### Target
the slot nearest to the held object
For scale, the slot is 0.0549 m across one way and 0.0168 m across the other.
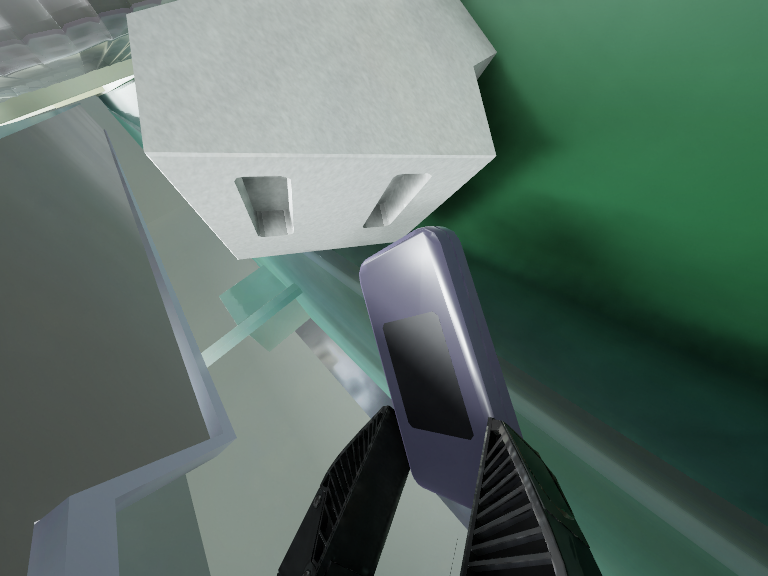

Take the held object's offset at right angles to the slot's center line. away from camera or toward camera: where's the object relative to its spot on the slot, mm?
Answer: toward camera, 3.8 mm
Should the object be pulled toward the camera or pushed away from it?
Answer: pushed
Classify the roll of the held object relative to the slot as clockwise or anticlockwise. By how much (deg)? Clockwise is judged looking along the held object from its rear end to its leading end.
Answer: 21° clockwise
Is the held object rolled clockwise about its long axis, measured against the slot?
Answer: Yes
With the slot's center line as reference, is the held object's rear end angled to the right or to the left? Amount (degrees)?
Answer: 4° right
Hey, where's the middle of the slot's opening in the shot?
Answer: [391, 205]
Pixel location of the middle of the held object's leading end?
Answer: [398, 244]
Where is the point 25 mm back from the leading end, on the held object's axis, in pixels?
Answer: [413, 297]
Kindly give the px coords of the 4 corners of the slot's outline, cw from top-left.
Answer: [395, 174], [434, 173], [388, 225], [361, 228]
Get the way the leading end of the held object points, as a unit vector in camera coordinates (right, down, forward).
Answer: [-0.27, -0.96, 0.11]
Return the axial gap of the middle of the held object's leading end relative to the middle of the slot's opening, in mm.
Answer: 20.0
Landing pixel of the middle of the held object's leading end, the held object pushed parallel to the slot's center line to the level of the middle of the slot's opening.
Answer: [389, 203]
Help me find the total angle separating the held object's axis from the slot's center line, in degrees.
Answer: 4
